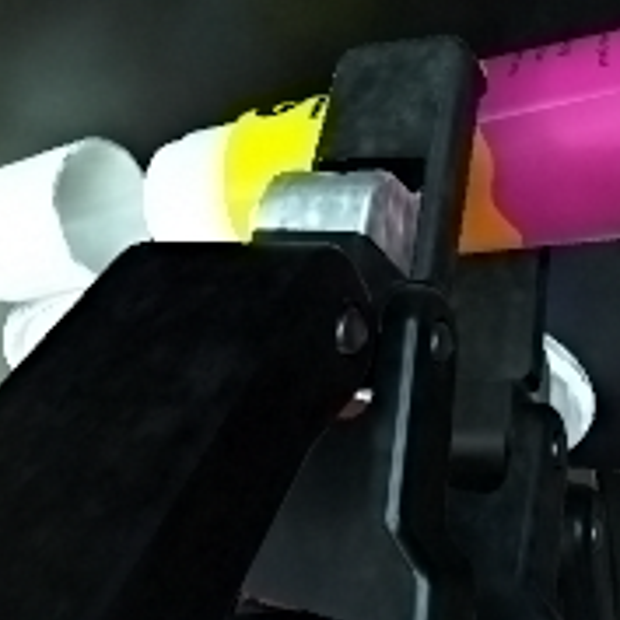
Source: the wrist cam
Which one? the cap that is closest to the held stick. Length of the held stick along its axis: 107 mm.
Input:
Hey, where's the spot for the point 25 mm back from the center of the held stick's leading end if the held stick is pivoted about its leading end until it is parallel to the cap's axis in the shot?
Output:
(290, 175)
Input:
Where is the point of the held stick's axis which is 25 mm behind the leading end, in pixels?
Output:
(290, 185)
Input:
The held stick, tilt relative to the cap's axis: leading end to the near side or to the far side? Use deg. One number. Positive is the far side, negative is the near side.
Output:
1
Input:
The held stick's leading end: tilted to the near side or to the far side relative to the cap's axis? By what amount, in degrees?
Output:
1° to the far side
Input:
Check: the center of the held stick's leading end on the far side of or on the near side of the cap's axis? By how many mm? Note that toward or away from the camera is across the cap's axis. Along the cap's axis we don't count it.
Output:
0.5 mm to the near side
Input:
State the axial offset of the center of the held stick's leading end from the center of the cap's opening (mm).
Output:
19.8
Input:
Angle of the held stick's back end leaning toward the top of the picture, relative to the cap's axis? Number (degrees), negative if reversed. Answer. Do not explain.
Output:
-4
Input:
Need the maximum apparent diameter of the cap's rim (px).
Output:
136
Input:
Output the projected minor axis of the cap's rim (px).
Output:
93
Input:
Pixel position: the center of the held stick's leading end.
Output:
(182, 202)
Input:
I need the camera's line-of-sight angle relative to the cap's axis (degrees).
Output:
48
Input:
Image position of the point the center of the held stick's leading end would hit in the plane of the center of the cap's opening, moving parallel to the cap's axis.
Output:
(108, 221)
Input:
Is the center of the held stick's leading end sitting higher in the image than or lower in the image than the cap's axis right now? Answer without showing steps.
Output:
lower
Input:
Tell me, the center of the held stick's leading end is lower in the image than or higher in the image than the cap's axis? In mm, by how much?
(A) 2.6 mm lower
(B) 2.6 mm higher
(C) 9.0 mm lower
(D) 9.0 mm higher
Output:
A
